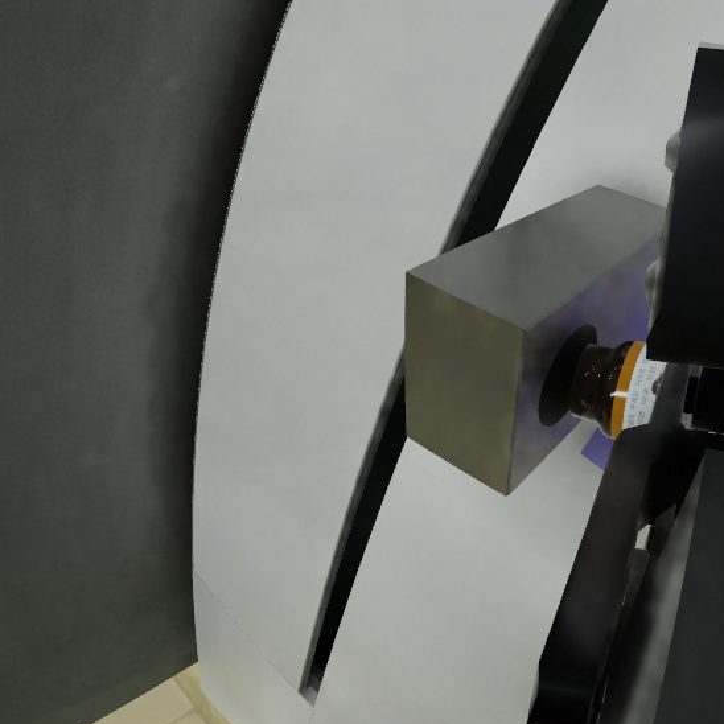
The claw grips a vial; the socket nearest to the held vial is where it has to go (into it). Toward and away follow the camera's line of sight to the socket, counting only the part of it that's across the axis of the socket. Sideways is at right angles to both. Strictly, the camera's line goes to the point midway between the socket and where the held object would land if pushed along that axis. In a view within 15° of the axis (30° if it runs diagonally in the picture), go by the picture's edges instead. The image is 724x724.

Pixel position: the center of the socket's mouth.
(569, 376)
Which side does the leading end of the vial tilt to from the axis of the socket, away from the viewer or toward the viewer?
Toward
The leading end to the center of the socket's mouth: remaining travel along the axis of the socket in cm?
0.3 cm
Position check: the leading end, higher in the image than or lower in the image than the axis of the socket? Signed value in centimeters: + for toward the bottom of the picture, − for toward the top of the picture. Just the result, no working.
0.0
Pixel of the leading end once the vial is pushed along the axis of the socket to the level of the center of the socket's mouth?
(573, 375)
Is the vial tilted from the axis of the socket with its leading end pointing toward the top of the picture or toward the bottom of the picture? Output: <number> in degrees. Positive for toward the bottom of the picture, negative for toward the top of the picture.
11.1
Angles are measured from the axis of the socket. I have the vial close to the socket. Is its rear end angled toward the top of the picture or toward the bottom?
Top
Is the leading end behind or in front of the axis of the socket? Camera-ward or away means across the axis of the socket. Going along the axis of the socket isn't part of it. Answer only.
Behind
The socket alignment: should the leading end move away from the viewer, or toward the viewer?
Toward
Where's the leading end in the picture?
(583, 380)
